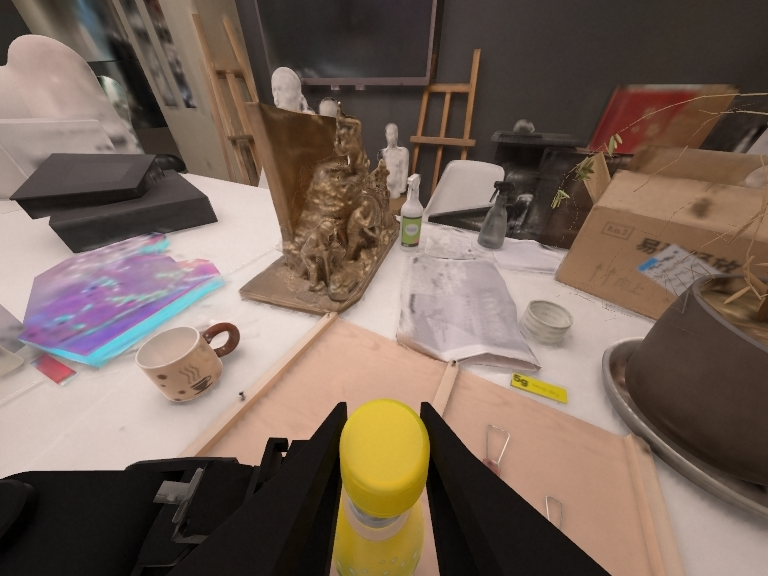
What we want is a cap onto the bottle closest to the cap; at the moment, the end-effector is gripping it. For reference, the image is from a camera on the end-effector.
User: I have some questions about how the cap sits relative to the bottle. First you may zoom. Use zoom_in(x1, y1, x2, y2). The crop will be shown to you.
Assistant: zoom_in(280, 400, 450, 570)
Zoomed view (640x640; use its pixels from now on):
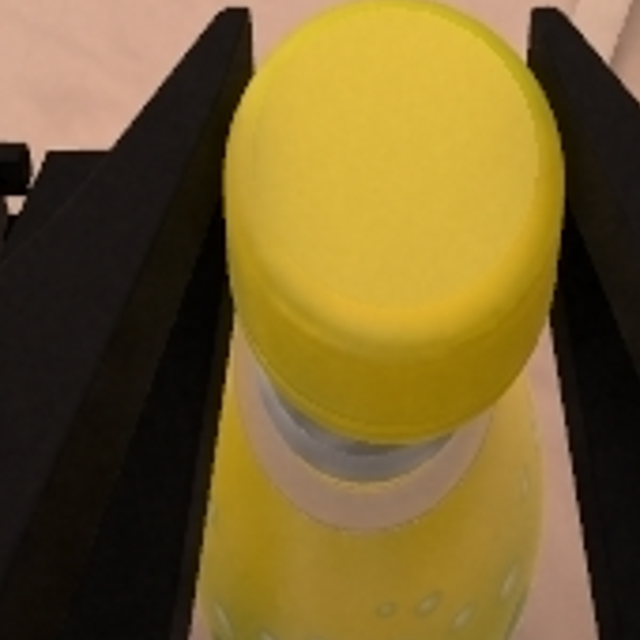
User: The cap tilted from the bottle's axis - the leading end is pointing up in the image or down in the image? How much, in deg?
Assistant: down, 6.3 degrees
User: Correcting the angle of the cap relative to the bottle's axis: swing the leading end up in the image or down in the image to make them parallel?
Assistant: up
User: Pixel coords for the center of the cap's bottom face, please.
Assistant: [392, 236]
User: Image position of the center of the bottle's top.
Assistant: [367, 303]
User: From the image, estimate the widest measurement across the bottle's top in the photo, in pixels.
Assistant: 281 px
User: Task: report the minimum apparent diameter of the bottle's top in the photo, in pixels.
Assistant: 226 px
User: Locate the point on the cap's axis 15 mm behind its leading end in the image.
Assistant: [394, 156]
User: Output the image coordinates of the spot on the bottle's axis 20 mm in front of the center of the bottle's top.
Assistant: [366, 241]
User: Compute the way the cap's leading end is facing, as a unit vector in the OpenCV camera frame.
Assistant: [-0.01, 0.85, 0.53]
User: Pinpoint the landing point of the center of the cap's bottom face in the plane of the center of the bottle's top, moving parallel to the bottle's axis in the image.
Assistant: [389, 303]
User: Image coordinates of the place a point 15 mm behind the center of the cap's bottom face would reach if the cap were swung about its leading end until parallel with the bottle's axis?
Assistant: [394, 177]
